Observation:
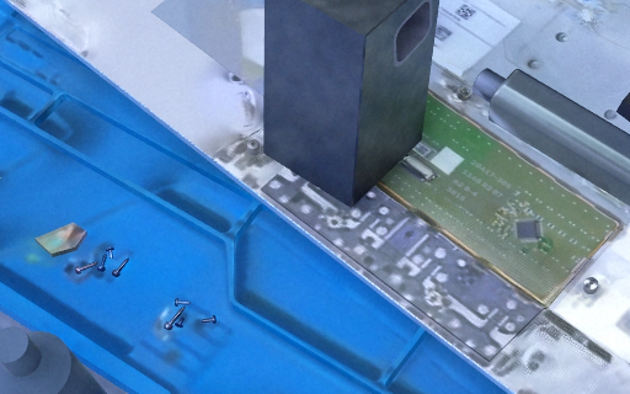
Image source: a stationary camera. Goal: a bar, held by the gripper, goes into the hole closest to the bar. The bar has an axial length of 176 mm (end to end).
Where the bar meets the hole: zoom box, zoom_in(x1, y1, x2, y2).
zoom_in(280, 0, 630, 350)
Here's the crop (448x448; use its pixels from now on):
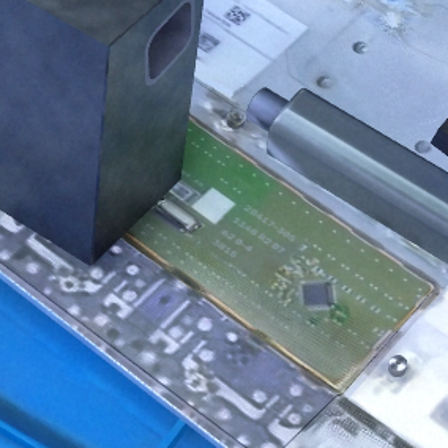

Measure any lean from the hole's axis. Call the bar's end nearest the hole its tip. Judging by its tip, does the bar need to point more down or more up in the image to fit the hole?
down

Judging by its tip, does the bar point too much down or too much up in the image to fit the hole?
up

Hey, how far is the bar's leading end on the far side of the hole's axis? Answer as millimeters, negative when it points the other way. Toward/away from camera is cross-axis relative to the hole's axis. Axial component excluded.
8.4

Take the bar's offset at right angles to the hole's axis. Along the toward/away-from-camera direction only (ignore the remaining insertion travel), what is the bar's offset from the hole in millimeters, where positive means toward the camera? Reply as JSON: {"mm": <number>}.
{"mm": -8.4}
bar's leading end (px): (255, 102)
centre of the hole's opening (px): (170, 41)
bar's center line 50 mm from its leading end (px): (417, 199)
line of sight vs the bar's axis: 71 deg
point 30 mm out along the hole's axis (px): (264, 93)
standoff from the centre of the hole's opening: 26.3 mm
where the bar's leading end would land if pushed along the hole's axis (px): (174, 57)
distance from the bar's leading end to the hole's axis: 8.9 mm
